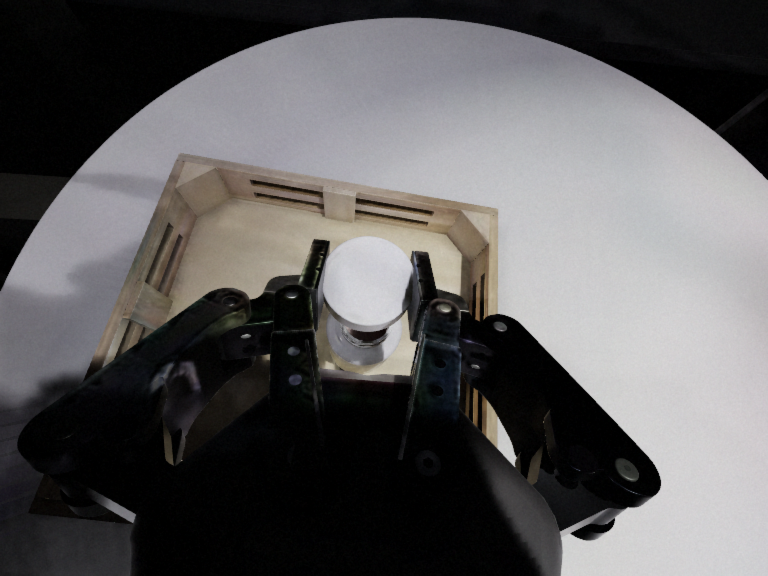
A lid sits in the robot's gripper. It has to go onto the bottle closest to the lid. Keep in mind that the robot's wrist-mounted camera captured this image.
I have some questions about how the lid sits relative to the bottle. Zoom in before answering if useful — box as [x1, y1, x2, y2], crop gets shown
[240, 210, 430, 400]
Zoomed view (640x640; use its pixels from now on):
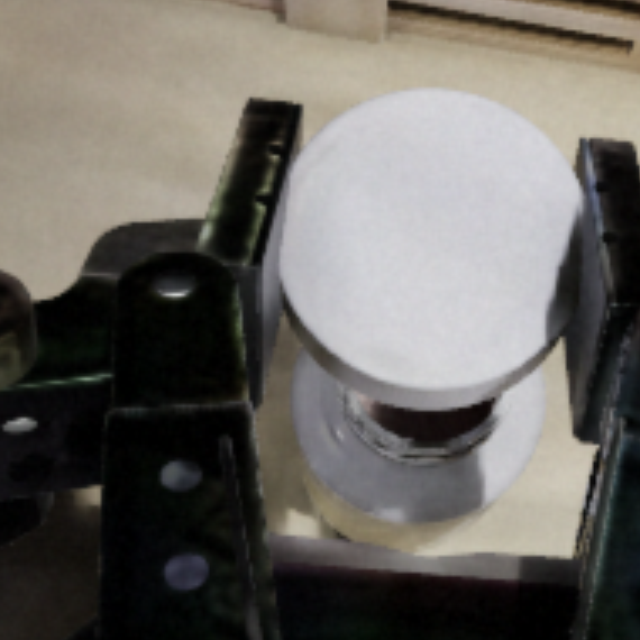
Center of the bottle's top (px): x=429, y=362
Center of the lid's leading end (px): x=429, y=260
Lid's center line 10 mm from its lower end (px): x=434, y=234
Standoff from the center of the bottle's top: 77 mm
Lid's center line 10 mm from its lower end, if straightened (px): x=435, y=232
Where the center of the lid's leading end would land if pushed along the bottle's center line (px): x=402, y=395
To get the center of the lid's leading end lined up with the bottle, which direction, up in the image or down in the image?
Up
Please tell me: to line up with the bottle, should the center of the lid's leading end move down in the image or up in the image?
Up
